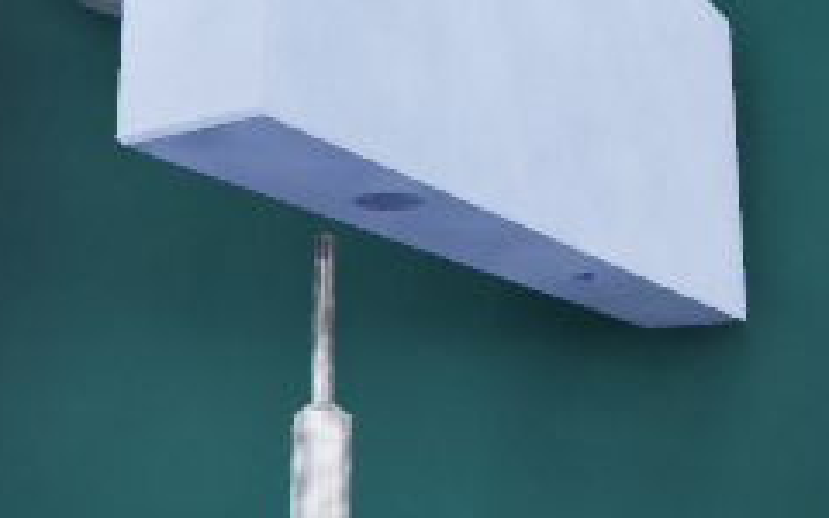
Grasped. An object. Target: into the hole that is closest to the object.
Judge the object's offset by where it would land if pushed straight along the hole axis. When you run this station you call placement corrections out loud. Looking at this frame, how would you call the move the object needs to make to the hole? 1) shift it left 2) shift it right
2
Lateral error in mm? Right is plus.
-6.6 mm
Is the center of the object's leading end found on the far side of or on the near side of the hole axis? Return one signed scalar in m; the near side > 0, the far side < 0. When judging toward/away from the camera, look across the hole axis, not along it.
-0.0021
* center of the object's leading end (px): [325, 236]
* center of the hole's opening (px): [389, 201]
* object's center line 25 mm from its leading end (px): [320, 477]
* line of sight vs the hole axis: 76°
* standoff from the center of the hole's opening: 0.0032 m
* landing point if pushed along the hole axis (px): [325, 206]
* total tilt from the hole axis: 8°
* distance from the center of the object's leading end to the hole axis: 0.0069 m
